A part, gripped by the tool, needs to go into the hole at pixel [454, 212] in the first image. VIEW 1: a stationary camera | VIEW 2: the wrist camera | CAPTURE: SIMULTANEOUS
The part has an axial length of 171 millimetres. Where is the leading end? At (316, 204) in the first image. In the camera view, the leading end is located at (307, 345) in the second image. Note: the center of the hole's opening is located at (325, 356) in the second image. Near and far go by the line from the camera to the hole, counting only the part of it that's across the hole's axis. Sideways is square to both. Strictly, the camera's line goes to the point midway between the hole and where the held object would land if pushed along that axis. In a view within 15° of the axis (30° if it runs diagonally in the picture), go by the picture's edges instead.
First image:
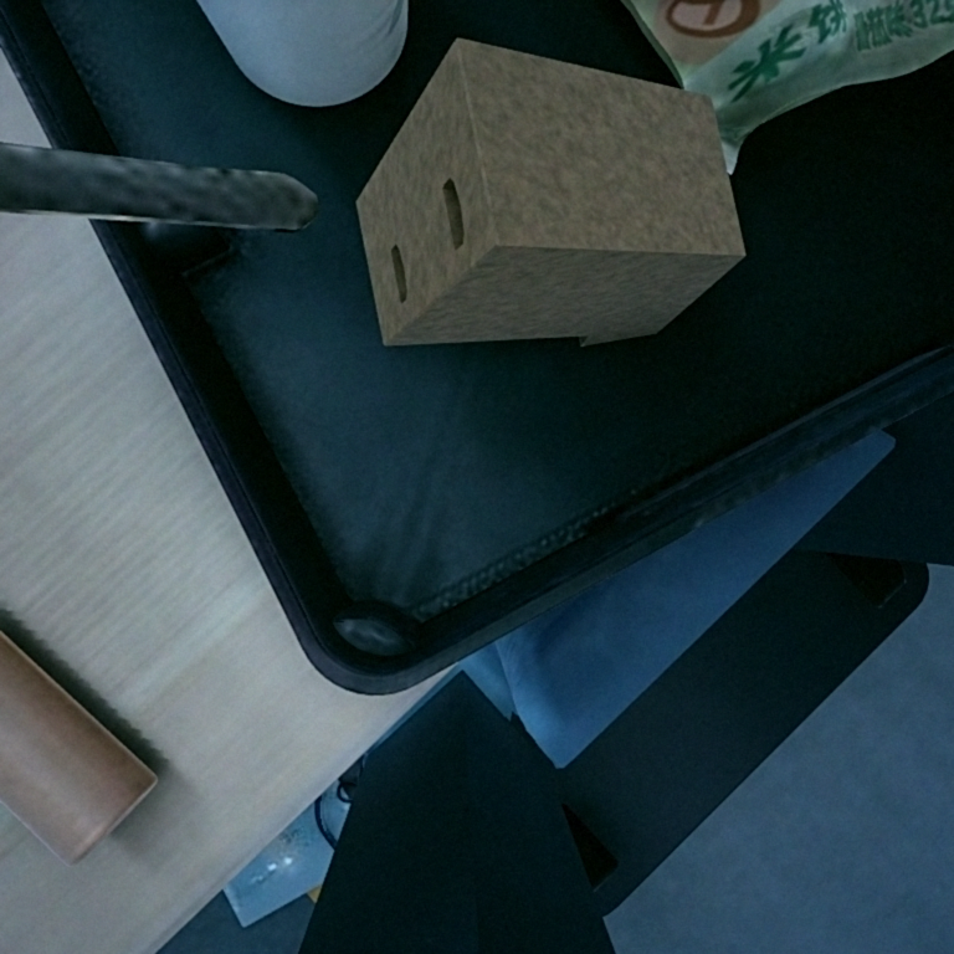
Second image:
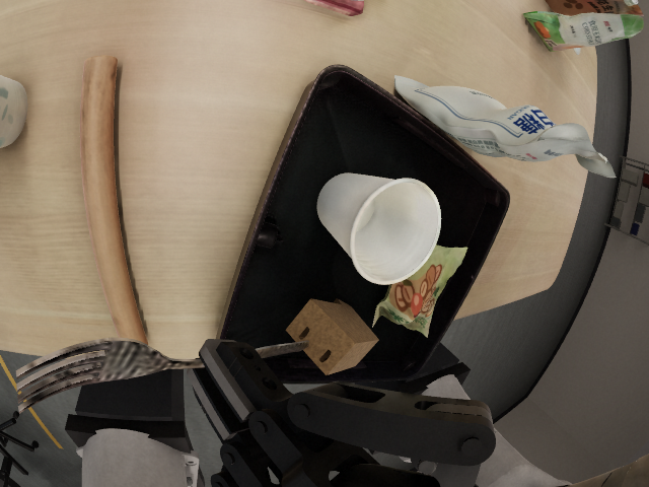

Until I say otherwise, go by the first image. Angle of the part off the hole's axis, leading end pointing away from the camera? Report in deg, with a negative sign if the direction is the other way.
4
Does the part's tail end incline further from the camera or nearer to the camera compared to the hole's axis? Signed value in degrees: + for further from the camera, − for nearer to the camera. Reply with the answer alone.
-4
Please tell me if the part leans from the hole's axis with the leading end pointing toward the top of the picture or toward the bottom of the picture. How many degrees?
down, 2 degrees
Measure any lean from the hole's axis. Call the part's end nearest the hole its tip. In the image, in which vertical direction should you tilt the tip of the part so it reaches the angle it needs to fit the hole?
Up
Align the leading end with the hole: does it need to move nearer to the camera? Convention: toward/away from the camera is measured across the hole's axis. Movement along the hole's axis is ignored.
yes
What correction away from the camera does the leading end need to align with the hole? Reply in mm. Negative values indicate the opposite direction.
-10.1
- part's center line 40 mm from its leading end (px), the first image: (30, 176)
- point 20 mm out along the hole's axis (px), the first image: (344, 204)
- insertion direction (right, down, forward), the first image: [0.85, -0.15, 0.50]
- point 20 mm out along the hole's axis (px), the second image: (312, 358)
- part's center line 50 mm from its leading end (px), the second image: (264, 353)
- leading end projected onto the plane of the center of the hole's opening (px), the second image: (321, 344)
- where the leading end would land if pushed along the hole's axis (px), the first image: (428, 212)
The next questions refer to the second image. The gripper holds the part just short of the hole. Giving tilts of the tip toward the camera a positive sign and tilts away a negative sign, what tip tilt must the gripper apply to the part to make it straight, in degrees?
+2°
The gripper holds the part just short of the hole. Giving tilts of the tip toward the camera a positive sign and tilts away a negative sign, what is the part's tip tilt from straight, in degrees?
-2°
